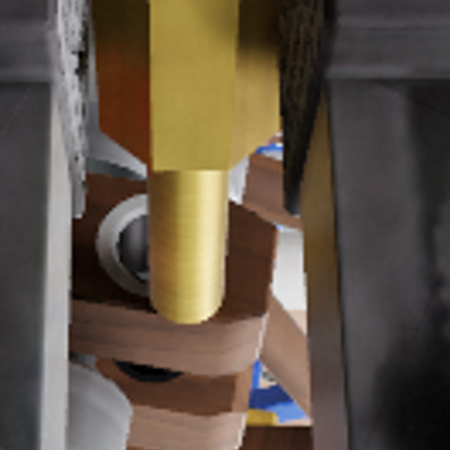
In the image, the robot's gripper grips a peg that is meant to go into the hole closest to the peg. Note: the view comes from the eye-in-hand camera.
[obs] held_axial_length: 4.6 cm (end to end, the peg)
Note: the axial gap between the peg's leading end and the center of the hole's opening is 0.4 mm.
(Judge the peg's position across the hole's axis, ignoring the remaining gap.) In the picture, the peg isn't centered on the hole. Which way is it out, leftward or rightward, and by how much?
Rightward, 1.9 mm
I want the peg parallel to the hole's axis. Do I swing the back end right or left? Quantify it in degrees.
Right, 1°
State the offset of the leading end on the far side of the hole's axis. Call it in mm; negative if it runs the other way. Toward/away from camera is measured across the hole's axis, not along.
-4.7
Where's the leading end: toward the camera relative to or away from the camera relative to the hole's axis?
Toward
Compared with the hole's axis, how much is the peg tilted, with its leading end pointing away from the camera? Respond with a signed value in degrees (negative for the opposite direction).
-1
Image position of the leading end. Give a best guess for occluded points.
[186, 299]
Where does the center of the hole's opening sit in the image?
[160, 245]
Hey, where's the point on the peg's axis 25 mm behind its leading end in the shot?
[190, 42]
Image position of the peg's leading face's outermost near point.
[185, 330]
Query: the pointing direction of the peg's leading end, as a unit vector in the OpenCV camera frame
[0.03, 0.62, 0.78]
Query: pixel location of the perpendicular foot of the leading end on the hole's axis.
[160, 242]
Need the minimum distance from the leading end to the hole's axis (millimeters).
5.0 mm
